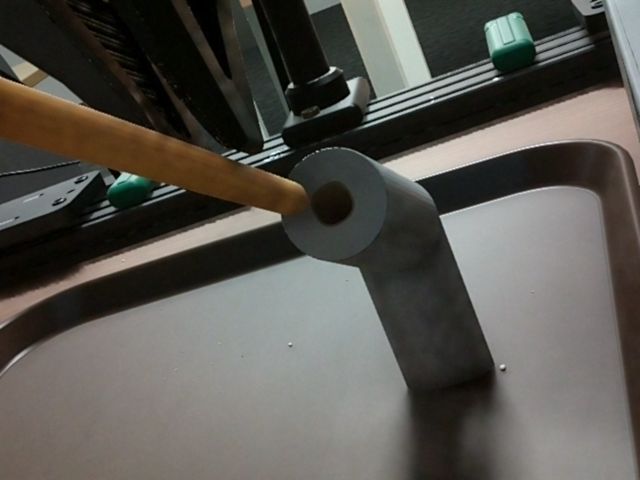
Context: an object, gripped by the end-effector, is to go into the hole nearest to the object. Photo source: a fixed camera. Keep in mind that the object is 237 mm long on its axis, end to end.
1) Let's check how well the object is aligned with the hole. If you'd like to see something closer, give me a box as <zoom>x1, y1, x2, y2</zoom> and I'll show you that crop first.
<zoom>230, 110, 390, 270</zoom>
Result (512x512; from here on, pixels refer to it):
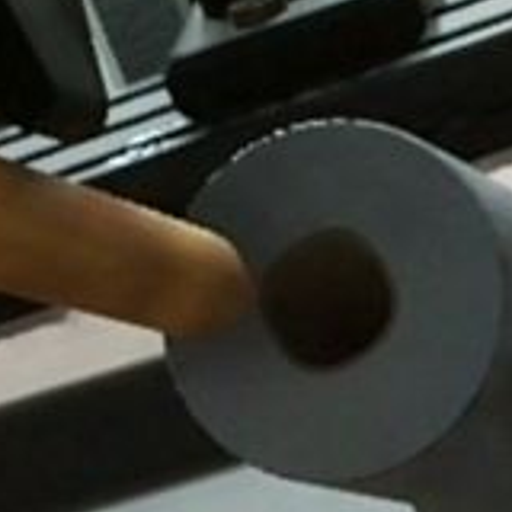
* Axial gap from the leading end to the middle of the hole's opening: 11 mm
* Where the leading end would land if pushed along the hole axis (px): (259, 306)
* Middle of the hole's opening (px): (328, 301)
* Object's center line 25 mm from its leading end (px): (69, 246)
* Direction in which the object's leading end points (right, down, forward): [0.34, 0.08, 0.94]
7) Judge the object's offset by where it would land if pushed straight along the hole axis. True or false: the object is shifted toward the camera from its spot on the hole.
False
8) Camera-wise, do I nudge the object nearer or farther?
nearer
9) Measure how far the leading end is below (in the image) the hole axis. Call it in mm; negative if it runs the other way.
+2
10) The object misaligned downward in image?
Yes
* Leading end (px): (209, 289)
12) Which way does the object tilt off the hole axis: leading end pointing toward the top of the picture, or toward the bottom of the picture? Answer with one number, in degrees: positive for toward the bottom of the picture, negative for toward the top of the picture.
0
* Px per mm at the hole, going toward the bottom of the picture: 13.4
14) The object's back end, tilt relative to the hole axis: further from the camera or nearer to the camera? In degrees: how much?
0°
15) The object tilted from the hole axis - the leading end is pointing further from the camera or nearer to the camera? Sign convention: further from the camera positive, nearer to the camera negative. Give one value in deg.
0
